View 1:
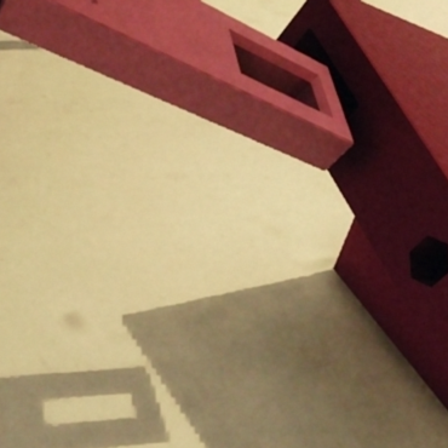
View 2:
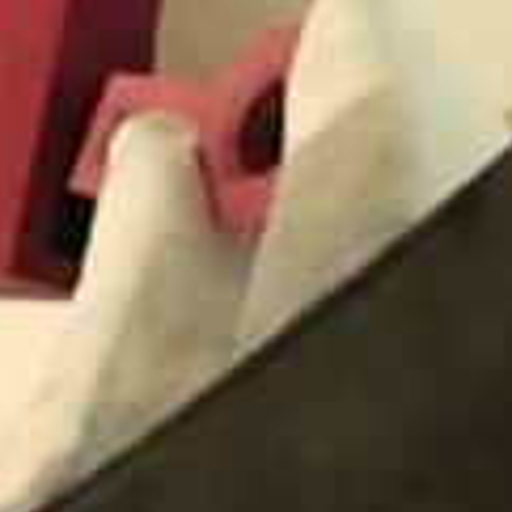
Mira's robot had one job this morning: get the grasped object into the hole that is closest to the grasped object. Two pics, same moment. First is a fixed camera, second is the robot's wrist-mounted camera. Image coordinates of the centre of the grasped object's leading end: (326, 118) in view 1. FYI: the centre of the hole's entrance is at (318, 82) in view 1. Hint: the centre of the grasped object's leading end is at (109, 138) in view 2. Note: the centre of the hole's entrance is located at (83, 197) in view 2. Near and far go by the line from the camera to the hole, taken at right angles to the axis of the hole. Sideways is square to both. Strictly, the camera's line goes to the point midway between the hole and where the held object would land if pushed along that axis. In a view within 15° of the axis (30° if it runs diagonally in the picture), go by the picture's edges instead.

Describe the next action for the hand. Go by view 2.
Tilt the grasped object's tail end 11° up in the image and 7° farther from the camera, pivoting on its leading end. Roll it 4° counterclockwise, as seen from its tail end. Shift the grasped object 8.6 mm down in the image and 4.9 mm closer to the camera. Then push it straight in.
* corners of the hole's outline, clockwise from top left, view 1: (309, 26), (359, 104), (328, 140), (281, 62)
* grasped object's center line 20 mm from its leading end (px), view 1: (240, 77)
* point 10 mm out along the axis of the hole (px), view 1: (282, 71)
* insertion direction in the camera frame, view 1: [0.75, 0.01, 0.66]
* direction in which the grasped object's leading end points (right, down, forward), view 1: [0.80, 0.20, 0.56]
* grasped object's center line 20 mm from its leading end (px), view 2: (171, 150)
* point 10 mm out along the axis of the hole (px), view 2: (115, 192)
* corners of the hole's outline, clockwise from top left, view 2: (72, 128), (117, 144), (94, 266), (47, 253)
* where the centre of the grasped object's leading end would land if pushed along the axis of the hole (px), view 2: (97, 141)
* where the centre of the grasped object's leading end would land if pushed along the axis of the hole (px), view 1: (339, 122)

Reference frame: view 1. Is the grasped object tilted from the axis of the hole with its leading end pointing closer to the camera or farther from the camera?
closer

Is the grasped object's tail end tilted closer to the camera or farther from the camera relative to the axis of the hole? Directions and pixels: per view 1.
farther

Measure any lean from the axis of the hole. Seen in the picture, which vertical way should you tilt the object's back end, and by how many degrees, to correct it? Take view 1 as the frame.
Down, 8°
